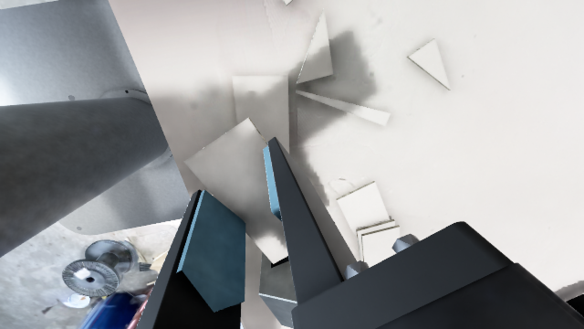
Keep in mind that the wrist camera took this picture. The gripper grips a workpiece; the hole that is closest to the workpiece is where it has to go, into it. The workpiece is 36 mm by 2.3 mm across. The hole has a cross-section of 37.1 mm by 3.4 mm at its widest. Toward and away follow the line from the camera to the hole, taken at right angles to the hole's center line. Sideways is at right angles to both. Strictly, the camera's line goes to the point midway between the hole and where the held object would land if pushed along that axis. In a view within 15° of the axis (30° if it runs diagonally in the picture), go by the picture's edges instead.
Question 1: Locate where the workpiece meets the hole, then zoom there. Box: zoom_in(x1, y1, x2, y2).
zoom_in(180, 60, 420, 300)
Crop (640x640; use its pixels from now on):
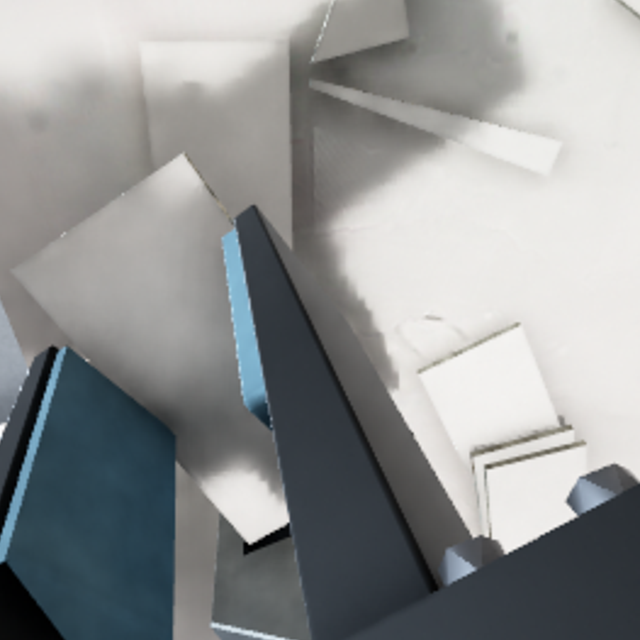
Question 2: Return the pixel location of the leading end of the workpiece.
(321, 500)
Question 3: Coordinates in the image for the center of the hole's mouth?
(320, 518)
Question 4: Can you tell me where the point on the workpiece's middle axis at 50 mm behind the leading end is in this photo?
(175, 313)
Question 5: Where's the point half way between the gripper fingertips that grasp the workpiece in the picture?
(198, 343)
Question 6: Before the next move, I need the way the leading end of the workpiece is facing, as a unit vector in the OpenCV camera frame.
[0.54, 0.79, 0.30]
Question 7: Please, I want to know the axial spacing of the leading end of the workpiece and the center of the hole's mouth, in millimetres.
7.0 mm
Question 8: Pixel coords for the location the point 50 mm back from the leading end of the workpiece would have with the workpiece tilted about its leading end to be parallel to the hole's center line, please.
(209, 299)
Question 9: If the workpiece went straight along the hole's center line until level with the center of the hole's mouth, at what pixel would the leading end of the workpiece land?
(334, 523)
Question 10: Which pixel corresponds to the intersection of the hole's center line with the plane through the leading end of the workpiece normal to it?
(307, 495)
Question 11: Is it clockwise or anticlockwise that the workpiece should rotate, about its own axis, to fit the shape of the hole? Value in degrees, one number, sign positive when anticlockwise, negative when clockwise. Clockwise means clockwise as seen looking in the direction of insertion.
0
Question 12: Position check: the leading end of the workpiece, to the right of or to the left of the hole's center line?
Right
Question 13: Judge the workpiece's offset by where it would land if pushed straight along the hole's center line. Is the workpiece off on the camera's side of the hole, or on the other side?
the camera's side
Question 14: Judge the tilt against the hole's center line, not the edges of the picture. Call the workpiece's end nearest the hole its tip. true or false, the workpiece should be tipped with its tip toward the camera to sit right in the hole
false
